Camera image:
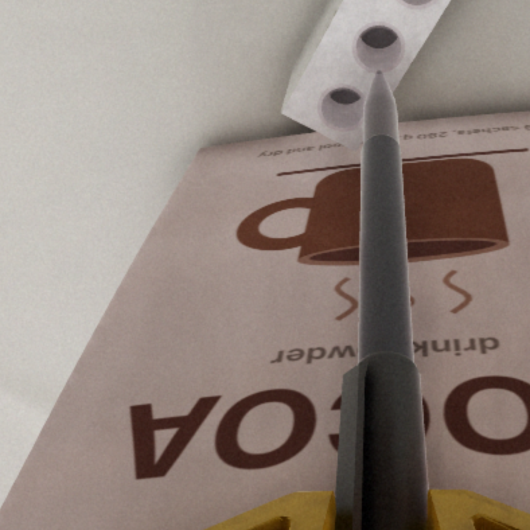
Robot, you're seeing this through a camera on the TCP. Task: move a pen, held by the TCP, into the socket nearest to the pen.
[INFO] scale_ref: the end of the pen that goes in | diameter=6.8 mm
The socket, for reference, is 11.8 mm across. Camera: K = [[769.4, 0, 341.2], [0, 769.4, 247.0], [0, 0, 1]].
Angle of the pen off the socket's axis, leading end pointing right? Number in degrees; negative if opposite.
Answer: -1
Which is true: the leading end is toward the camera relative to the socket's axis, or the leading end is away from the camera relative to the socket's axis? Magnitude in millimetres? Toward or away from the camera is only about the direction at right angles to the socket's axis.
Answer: Away, 5.7 mm
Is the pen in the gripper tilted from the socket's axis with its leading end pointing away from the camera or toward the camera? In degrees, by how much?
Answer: Toward, 4°
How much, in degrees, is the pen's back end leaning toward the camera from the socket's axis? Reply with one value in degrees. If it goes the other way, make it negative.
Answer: -4
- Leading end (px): (379, 70)
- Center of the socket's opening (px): (378, 47)
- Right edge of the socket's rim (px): (401, 48)
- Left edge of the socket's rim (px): (355, 47)
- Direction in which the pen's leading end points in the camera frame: [0.03, -0.61, 0.79]
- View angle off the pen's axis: 25°
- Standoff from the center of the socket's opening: 1.4 mm
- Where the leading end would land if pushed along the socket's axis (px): (379, 68)
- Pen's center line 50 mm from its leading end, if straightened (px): (377, 157)
